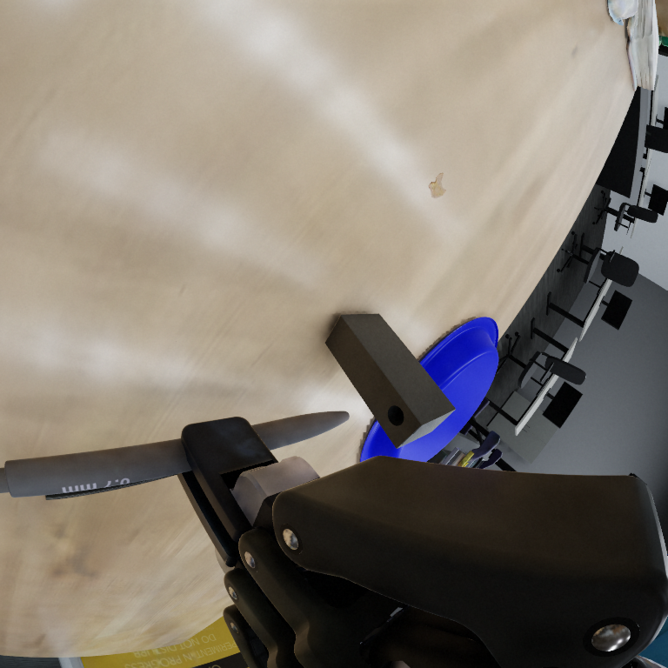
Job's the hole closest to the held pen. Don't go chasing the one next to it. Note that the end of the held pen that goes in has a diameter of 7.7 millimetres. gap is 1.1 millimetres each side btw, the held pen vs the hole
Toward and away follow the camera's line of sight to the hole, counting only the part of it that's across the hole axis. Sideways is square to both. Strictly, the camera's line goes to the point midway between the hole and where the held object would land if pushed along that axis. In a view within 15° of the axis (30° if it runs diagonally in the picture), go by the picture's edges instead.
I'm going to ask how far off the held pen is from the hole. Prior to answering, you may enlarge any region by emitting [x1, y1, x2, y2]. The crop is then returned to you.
[290, 330, 450, 490]
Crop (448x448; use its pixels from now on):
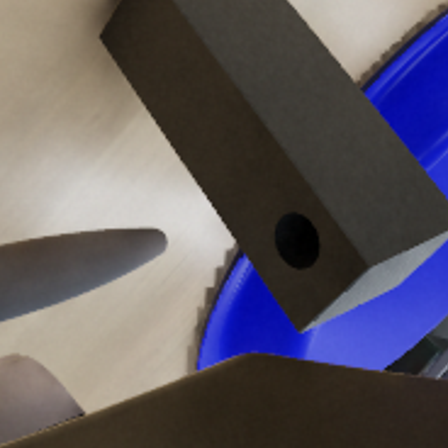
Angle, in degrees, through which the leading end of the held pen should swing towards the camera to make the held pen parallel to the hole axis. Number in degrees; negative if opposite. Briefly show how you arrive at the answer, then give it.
Leading end at (159, 240)
20 mm back along its center line: (71, 265)
If it were straight, that would be at (57, 269)
The difference has a component of 12.8 px towards the camera
At about 3.84 px/mm, that's 12.8 / 3.84 = 3.3 mm
Its back end leans asin(3.3 / 20) = 9° that way, so its leading end points away from the camera
Final answer: 9
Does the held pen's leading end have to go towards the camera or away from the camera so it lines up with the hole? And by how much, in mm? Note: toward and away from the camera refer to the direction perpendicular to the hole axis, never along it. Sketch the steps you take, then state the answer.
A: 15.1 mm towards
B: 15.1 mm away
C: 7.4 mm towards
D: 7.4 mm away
Leading end at (159, 240), hole at (296, 241)
Gap along the axis ≈ 22.3 mm
Pushed straight in, it lands at (253, 211)
Its miss has a component of 31.5 px away from the camera
Scale that way ≈ 4.24 px/mm
Offset = 31.5 / 4.24 = 7.4 mm
Final answer: C
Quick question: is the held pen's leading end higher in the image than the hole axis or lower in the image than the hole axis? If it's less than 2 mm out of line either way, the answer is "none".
Higher
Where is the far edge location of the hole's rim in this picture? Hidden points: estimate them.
(276, 247)
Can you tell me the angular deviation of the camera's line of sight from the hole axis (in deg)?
42°
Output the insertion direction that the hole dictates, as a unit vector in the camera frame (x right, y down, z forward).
[0.76, -0.06, 0.64]
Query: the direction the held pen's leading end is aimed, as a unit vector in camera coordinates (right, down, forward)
[0.66, 0.00, 0.76]
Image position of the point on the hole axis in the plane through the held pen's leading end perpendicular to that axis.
(203, 274)
